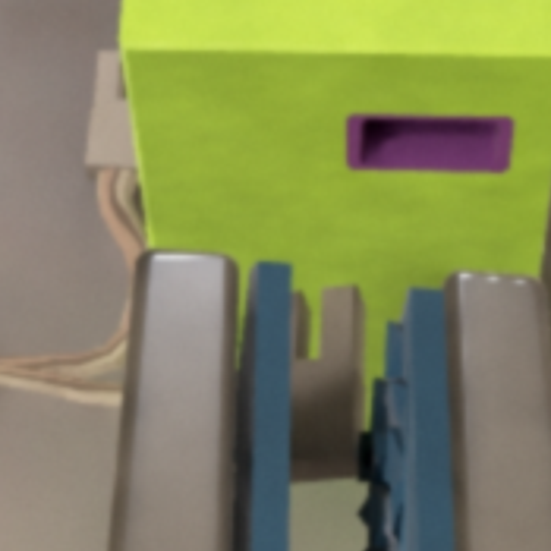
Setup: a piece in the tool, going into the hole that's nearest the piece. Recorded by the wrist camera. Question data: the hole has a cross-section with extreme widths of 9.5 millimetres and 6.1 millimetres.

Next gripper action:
Swing the piece's back end 5 degrees away from the camera, pivoting on its leading end. Turn it 14 degrees clockwise, as seen from its back end. Move the piece 7.5 mm right. Then guide it straight in.
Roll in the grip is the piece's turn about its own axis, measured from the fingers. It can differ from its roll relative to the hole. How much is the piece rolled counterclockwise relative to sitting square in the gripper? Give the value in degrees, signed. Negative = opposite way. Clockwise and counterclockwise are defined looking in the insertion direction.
21
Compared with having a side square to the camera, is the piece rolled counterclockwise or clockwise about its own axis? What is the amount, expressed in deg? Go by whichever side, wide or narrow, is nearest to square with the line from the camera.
counterclockwise, 16 degrees
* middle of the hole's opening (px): (429, 143)
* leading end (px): (316, 299)
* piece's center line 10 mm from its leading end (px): (311, 429)
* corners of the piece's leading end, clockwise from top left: (265, 291), (355, 281), (366, 307), (278, 317)
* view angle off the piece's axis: 57 degrees
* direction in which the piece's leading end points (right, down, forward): [0.06, -0.82, 0.58]
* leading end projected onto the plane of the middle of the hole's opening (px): (322, 142)
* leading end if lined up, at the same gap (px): (427, 302)
